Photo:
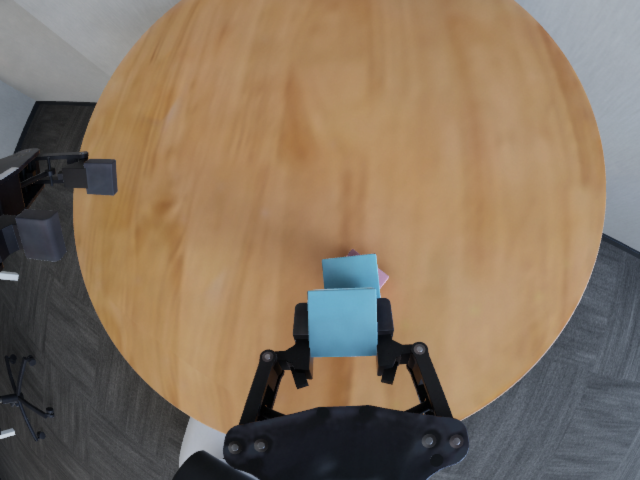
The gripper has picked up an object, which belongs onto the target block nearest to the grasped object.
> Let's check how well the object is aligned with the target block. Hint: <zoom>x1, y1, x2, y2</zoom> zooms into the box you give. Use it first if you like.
<zoom>250, 200, 460, 410</zoom>
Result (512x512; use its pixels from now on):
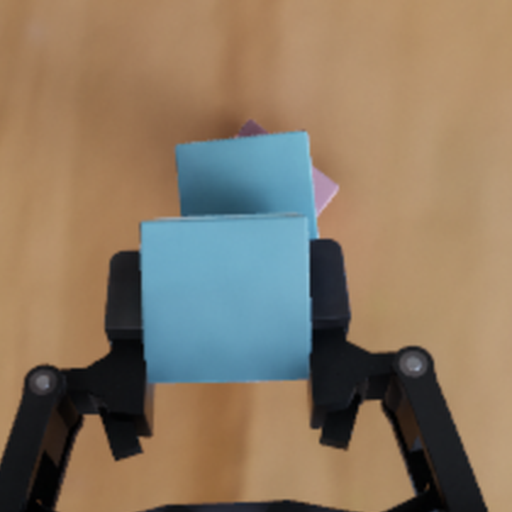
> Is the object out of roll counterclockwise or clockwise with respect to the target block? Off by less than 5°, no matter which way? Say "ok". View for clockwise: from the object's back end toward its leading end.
ok
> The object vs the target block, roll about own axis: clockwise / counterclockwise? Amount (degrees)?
clockwise, 4°
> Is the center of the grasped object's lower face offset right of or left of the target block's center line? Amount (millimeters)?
left, 3.4 mm
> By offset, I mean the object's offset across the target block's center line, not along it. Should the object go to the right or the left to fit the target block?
It should go to the right.
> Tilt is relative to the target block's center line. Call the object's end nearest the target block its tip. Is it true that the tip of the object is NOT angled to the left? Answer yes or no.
no
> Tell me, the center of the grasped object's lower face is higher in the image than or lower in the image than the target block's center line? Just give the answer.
lower
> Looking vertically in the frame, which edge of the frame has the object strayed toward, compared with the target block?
The bottom edge
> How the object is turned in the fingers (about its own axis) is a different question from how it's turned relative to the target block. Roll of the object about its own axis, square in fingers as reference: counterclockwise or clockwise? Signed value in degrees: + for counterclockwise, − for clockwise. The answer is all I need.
-1
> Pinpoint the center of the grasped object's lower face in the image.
(230, 283)
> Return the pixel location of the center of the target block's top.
(246, 204)
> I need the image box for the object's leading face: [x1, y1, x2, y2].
[158, 212, 300, 352]
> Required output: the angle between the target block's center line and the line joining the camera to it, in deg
4°
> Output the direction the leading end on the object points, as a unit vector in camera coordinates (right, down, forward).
[0.10, 0.14, 0.99]
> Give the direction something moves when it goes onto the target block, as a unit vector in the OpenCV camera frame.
[0.17, 0.14, 0.98]
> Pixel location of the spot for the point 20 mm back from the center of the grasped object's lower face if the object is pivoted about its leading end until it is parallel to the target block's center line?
(220, 294)
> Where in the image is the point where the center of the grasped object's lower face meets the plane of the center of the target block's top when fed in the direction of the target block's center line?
(231, 281)
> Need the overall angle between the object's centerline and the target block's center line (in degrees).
4°
